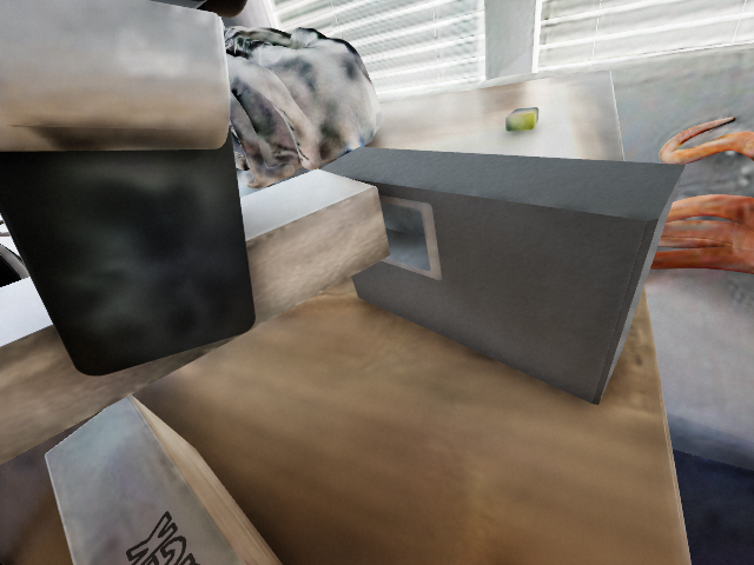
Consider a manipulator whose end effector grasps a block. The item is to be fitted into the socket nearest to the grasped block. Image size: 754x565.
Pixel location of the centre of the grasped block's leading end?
(352, 208)

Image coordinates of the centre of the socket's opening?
(381, 231)

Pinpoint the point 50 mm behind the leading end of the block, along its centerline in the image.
(94, 324)

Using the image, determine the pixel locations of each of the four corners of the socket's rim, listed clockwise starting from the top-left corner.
(336, 193), (421, 209), (431, 272), (353, 247)

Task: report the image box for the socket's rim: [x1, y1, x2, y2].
[336, 193, 431, 272]

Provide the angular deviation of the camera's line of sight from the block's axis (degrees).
66°

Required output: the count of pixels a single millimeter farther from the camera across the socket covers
2.5

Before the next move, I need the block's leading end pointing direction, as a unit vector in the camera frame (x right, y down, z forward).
[0.80, -0.45, 0.38]

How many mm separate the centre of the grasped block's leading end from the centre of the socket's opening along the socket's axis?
5.2 mm

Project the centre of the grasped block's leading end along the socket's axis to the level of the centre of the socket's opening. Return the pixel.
(368, 197)

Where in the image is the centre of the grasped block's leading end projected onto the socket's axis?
(367, 242)

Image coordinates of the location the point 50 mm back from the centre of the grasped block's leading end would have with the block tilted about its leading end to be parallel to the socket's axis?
(117, 372)

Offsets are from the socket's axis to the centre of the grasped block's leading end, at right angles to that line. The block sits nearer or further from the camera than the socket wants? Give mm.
Nearer, 3.4 mm.

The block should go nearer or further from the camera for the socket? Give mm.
Further, 3.4 mm.

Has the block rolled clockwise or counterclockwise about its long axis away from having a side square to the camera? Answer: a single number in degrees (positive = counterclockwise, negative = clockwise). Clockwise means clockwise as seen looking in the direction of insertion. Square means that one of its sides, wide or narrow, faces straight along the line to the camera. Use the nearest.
-24

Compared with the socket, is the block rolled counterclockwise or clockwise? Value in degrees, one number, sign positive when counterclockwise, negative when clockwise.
2

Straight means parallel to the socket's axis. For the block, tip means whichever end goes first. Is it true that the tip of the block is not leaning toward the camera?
No

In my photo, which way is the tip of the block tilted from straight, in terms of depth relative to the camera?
Toward the camera

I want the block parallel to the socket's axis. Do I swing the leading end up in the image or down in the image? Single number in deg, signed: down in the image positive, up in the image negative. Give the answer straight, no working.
-10

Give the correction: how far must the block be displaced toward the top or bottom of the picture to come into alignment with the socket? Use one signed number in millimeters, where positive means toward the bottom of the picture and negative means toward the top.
+7.9 mm

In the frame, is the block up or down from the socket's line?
It's up from the line in the frame.

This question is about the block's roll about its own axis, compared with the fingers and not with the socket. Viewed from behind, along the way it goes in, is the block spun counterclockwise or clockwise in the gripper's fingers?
counterclockwise
